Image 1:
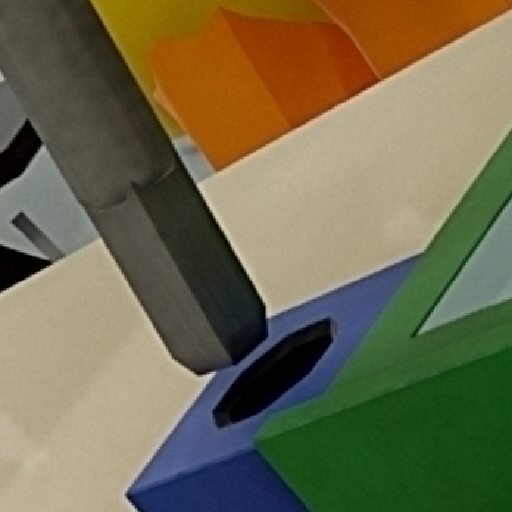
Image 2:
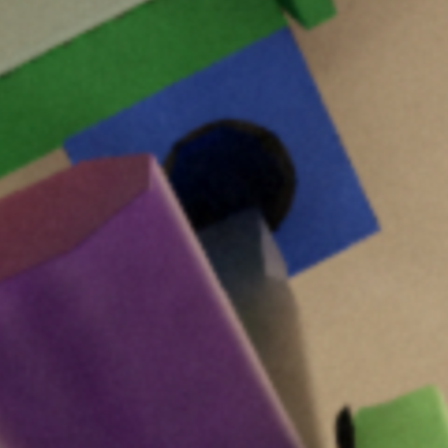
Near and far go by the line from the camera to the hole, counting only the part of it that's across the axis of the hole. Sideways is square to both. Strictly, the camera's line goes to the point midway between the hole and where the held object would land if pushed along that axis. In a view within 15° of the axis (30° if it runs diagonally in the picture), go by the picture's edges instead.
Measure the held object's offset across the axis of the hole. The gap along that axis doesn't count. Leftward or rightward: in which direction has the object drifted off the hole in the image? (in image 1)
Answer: Leftward
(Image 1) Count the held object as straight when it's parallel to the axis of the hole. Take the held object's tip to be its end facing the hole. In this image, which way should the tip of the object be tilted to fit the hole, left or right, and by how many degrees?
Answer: Right, 9.7 degrees
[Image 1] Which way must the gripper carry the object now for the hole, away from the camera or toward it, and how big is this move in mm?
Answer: Toward the camera, 5.2 mm.
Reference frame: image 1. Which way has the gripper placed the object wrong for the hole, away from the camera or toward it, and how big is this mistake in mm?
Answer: Away from the camera, 5.2 mm.
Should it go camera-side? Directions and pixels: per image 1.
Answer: Yes.
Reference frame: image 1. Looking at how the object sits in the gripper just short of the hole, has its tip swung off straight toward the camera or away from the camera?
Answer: Its tip has swung 2.9° toward the camera.
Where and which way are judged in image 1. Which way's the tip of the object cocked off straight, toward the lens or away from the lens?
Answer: Toward
